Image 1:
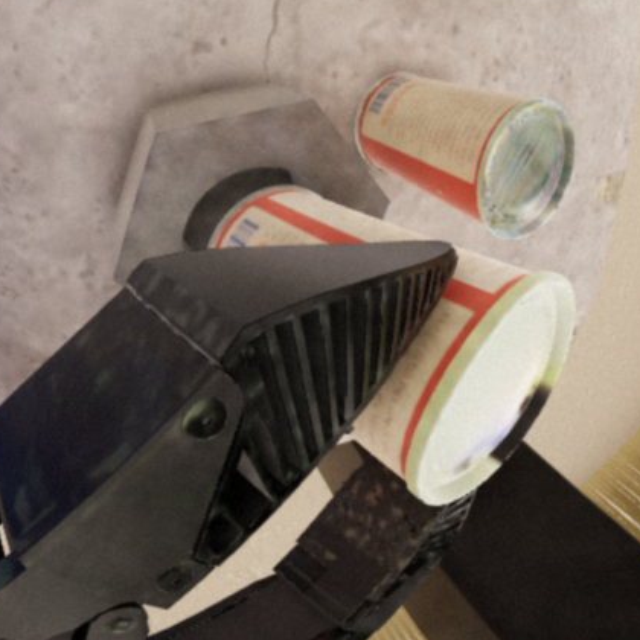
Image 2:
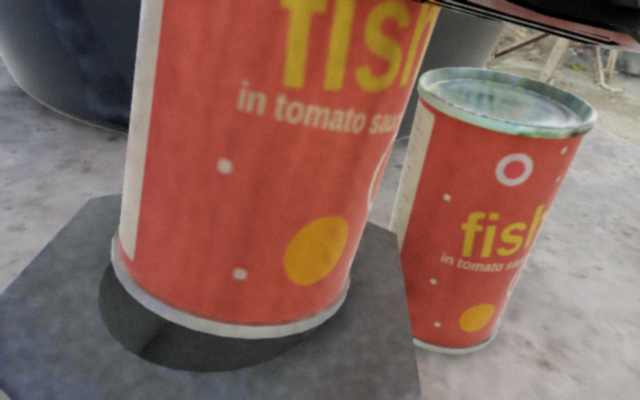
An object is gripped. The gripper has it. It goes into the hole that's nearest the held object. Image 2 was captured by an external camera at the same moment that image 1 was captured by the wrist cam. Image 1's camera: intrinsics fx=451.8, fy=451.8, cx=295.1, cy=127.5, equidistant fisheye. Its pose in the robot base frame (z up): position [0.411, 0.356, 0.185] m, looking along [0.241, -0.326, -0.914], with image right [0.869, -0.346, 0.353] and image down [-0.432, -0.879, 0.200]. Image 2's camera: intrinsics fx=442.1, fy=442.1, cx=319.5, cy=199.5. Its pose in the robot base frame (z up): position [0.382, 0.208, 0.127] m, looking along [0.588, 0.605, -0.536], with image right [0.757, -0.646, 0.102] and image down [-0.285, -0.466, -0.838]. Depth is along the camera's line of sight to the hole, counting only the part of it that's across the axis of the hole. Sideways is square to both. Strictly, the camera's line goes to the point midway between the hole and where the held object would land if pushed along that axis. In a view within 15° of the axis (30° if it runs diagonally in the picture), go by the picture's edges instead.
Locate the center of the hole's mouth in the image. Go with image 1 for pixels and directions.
(260, 242)
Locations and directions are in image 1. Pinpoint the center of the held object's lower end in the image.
(276, 260)
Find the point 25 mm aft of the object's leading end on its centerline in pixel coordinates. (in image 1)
(321, 289)
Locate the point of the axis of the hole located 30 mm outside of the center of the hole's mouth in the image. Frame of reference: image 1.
(291, 287)
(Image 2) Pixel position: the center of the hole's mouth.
(222, 275)
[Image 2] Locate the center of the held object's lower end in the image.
(237, 257)
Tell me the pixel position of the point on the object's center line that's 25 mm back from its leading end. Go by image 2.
(260, 153)
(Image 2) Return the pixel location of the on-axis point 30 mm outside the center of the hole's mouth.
(219, 162)
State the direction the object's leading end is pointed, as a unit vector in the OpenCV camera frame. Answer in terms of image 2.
[-0.26, 0.88, 0.39]
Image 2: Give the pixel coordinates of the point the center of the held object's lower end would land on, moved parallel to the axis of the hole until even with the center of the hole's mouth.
(237, 283)
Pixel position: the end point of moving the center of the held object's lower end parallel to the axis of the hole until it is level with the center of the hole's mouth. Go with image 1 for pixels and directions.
(269, 250)
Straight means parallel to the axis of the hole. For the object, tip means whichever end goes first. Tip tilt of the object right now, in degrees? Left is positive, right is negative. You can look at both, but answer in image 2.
+10.7°
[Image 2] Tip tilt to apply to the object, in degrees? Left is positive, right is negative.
-10.7°
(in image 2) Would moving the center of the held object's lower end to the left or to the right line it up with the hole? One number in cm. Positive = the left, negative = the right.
+0.34
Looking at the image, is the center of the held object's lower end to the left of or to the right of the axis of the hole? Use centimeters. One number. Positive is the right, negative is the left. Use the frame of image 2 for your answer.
+0.34
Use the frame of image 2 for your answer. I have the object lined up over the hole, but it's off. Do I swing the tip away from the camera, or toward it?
Away from the camera.
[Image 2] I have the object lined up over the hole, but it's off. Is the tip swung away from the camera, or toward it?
Toward the camera.
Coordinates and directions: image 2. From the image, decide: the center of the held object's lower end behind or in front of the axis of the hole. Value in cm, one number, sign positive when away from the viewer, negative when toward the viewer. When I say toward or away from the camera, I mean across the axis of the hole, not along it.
-0.30
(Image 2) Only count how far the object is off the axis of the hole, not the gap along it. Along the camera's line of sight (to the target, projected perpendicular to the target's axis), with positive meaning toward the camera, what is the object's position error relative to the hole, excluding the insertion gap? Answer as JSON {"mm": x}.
{"mm": 3.0}
